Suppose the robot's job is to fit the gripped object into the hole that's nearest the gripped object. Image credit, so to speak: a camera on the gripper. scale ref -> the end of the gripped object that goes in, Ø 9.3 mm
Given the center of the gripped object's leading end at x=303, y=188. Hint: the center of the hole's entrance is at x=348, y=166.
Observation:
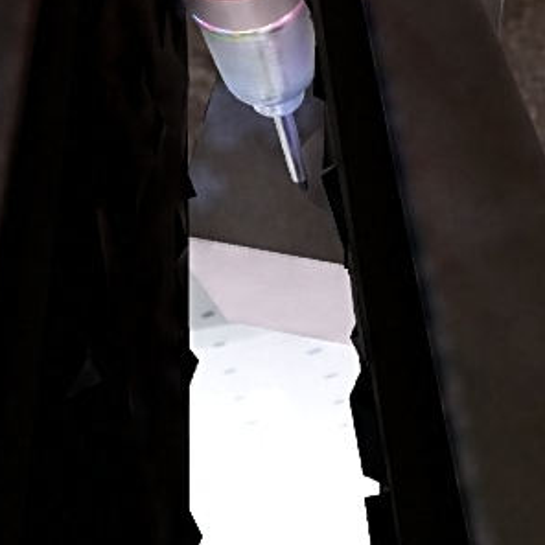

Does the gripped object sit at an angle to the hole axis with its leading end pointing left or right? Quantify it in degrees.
Right, 1 degree
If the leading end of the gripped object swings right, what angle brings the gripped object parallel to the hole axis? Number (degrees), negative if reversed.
-1
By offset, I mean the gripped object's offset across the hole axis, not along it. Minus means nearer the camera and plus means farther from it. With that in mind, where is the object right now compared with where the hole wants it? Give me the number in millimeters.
-4 mm
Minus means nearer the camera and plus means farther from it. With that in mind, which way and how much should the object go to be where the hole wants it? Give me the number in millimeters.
+4 mm
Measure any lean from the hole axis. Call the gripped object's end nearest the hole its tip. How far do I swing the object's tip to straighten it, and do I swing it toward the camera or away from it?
6°, away from the camera
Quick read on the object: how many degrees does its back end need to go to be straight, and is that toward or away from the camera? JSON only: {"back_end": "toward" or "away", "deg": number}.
{"back_end": "toward", "deg": 6}
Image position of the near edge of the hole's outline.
x=357, y=215
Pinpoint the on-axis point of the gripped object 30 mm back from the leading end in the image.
x=259, y=27
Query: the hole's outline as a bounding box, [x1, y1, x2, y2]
[297, 119, 399, 216]
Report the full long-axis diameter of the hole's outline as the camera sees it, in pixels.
102 px
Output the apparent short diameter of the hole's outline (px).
96 px
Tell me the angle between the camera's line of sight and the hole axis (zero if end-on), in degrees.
22 degrees
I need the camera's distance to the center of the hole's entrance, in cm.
10.2 cm
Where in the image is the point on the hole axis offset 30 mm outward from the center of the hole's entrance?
x=335, y=41
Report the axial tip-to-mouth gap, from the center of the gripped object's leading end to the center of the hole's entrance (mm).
5 mm
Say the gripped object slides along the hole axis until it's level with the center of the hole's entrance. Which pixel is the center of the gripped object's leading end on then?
x=307, y=204
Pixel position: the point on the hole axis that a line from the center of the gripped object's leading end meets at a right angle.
x=346, y=148
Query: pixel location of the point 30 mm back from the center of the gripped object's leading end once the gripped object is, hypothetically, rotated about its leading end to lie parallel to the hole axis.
x=272, y=58
